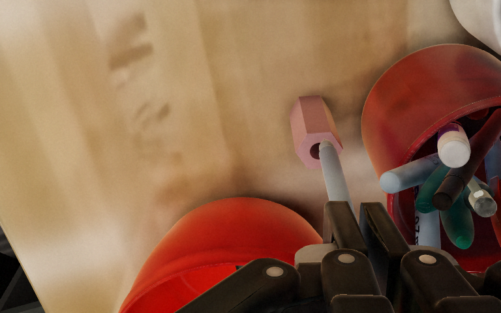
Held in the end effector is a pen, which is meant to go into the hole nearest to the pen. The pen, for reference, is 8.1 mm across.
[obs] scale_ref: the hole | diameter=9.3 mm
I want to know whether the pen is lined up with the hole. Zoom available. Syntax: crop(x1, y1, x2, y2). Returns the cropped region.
crop(270, 70, 370, 170)
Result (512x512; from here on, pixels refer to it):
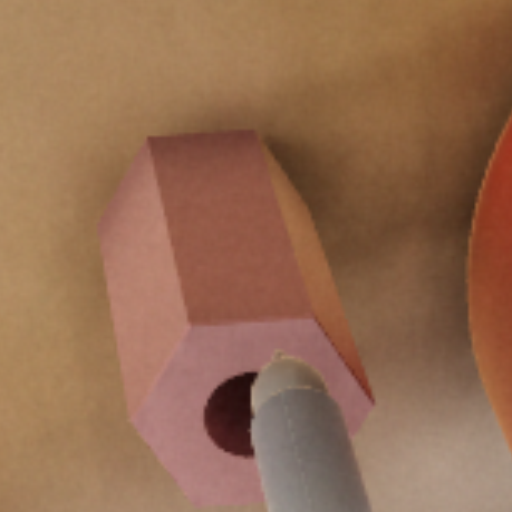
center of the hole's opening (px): [253, 414]
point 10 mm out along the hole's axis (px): [266, 468]
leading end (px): [277, 351]
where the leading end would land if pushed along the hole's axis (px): [272, 333]

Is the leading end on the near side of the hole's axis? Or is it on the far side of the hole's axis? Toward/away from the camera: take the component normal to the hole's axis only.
near side
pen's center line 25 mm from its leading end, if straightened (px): [318, 493]
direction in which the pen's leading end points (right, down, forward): [0.01, -0.50, 0.87]

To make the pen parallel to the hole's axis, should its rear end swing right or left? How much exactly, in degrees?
right, 1 deg
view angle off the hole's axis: 30 deg
